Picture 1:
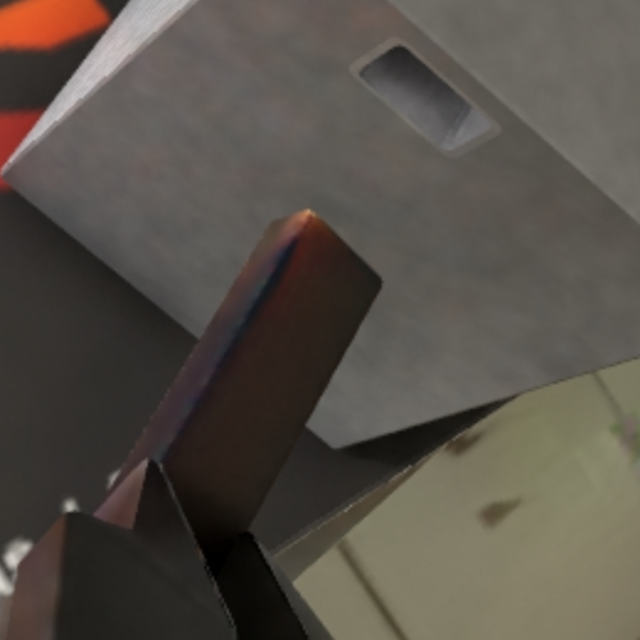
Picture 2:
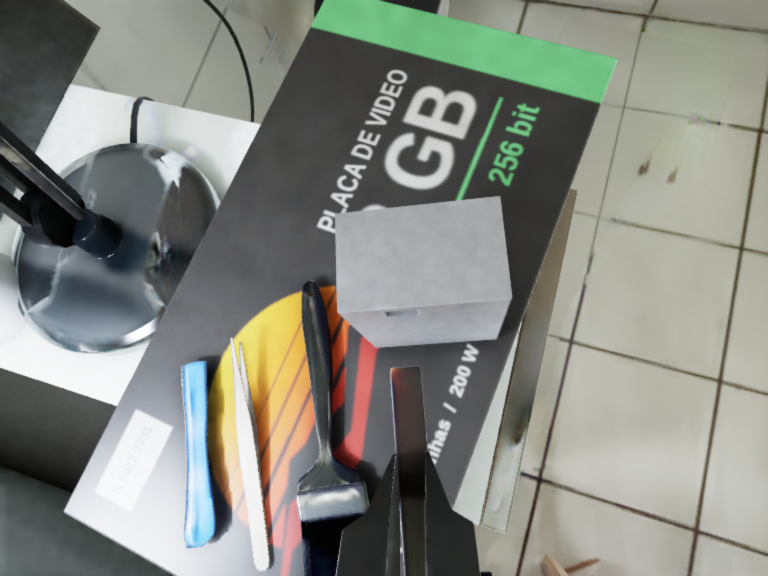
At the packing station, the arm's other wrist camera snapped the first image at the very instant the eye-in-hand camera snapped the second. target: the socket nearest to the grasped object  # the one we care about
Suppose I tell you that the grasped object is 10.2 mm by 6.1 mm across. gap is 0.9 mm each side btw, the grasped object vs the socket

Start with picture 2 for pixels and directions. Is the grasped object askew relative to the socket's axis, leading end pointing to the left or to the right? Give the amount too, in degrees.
left, 1°

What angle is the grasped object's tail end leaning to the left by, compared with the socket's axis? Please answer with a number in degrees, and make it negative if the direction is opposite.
-1

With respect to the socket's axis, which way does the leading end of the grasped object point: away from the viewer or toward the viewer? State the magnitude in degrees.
0°

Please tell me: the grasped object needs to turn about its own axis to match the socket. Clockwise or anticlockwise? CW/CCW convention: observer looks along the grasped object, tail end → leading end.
anticlockwise

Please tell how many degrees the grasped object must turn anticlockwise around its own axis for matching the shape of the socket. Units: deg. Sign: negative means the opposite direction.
9

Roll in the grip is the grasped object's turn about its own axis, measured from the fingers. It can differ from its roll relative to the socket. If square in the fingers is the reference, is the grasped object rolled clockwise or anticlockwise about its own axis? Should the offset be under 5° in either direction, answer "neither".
clockwise

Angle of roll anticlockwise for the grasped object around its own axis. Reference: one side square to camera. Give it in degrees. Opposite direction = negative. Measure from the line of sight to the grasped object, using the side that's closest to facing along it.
-3

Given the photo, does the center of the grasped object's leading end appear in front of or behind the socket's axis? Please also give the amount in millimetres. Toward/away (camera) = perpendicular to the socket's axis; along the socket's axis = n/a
behind, 0.4 mm
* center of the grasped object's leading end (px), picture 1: [329, 248]
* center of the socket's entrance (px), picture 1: [424, 99]
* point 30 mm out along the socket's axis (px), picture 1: [273, 346]
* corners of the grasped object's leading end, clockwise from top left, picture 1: [269, 216], [311, 204], [389, 280], [345, 290]
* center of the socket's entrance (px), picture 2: [402, 313]
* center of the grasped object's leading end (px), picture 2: [404, 367]
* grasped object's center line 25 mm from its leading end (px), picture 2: [411, 445]
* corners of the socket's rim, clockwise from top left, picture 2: [383, 311], [418, 309], [420, 314], [387, 316]
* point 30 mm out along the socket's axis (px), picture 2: [407, 401]
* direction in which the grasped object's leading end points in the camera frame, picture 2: [-0.07, -0.96, 0.28]
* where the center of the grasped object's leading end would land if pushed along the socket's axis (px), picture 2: [401, 313]
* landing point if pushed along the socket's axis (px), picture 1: [420, 99]
